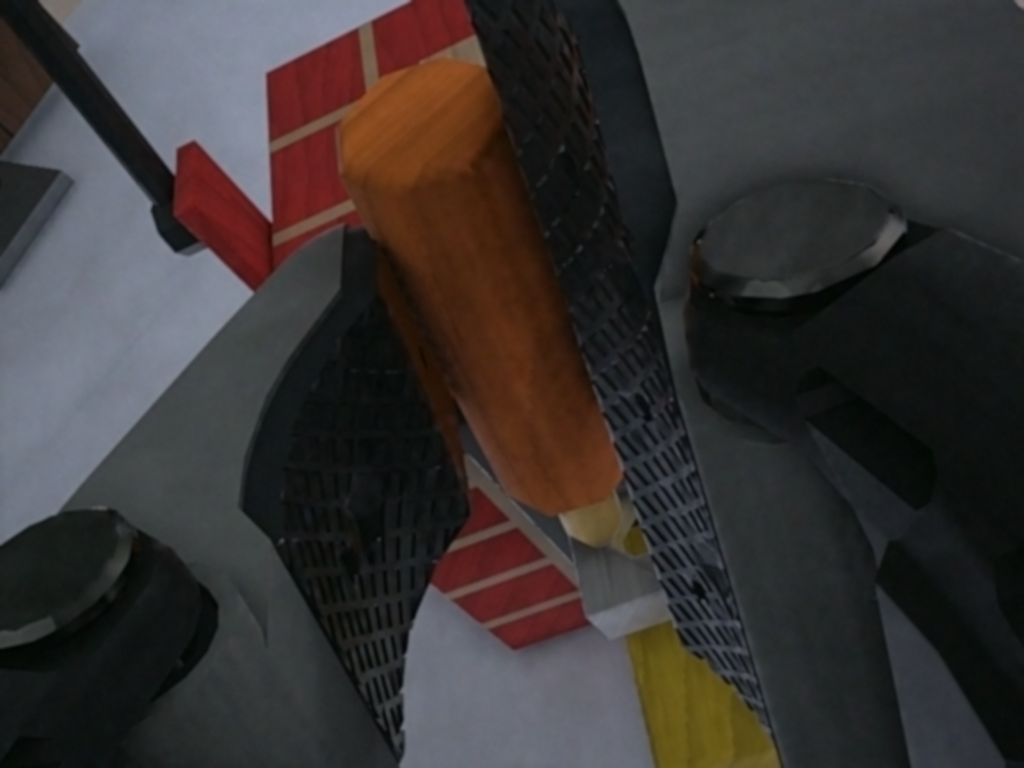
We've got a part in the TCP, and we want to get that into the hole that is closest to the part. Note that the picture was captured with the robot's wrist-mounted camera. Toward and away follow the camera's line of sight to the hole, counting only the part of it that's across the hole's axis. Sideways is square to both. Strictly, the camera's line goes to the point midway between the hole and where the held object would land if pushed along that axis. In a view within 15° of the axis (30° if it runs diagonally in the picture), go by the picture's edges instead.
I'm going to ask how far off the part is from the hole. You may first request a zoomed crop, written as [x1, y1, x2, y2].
[380, 350, 750, 720]
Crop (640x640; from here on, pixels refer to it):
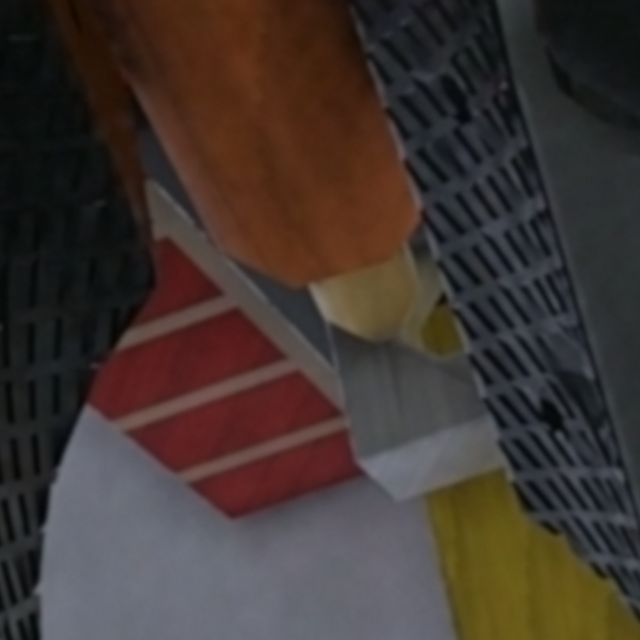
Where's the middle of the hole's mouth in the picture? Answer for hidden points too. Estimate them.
(446, 292)
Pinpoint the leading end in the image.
(382, 320)
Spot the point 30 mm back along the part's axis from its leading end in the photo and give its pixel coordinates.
(257, 28)
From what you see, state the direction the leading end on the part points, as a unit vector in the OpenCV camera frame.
[0.27, 0.59, 0.76]
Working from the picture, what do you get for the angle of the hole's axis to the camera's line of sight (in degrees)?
31°
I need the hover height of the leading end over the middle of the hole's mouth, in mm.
1 mm
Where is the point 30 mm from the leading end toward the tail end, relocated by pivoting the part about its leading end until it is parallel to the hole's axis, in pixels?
(174, 81)
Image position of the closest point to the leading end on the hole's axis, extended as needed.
(442, 288)
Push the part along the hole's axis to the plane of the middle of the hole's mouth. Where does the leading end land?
(385, 324)
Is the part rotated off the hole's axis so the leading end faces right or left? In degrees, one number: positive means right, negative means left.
-9
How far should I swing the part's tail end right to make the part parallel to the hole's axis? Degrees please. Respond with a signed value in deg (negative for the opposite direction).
-9
